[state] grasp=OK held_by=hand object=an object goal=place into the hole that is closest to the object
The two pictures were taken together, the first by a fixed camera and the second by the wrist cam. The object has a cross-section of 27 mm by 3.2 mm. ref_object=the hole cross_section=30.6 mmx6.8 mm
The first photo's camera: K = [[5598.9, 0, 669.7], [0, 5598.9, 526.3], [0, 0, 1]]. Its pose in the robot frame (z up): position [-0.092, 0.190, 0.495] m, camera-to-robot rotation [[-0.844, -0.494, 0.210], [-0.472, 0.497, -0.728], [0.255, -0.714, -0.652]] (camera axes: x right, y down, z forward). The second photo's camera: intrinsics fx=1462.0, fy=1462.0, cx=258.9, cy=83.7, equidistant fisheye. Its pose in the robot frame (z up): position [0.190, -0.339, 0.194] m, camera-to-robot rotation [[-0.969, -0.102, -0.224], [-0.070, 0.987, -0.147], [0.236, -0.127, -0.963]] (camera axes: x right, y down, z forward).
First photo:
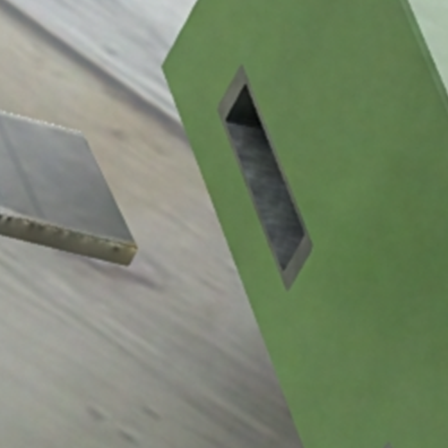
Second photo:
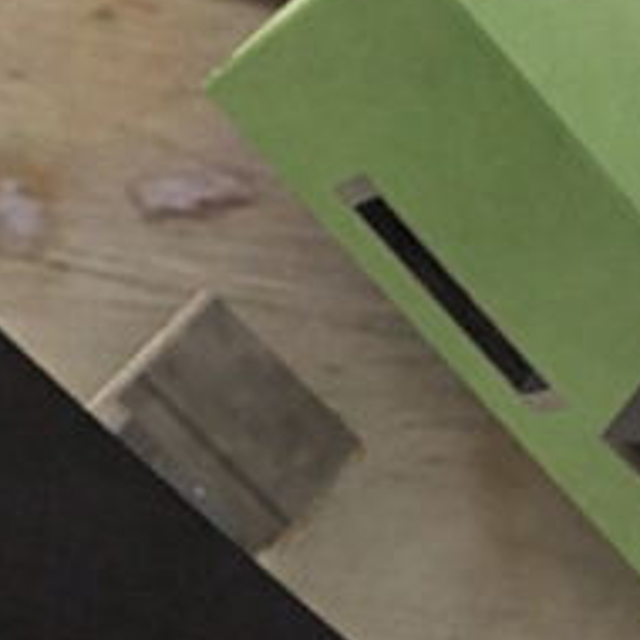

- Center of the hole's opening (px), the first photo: (264, 176)
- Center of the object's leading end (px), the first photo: (106, 199)
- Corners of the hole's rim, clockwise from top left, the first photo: (245, 81), (305, 234), (283, 273), (224, 120)
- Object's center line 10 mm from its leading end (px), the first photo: (39, 182)
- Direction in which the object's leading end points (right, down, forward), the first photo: [0.81, 0.19, 0.55]
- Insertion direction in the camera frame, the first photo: [0.84, 0.13, 0.53]
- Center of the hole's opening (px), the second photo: (452, 298)
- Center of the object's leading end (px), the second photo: (286, 370)
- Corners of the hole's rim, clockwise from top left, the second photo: (351, 206), (379, 194), (552, 389), (521, 395)
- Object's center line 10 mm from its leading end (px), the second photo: (232, 429)
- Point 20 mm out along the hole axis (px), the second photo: (345, 422)
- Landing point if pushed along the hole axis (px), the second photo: (369, 279)
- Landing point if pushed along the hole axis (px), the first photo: (213, 218)

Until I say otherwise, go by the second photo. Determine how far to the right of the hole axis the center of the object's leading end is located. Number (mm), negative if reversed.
-8.9

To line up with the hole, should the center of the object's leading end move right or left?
Right

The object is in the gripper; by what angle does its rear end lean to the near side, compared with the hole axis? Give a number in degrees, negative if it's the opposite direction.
4

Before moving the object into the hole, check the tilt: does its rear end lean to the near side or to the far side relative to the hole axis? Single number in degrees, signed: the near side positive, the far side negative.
4

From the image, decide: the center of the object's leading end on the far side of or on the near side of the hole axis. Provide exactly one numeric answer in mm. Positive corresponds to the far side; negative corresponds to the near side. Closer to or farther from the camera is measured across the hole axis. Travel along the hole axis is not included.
10.8

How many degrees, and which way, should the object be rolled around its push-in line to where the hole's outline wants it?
6° clockwise.

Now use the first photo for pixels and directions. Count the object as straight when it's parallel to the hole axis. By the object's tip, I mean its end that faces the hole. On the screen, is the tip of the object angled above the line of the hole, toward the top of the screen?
No

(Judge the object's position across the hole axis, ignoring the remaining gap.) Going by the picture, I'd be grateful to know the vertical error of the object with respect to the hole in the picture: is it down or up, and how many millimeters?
Down, 6.7 mm

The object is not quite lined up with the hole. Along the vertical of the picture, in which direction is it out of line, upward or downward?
Downward
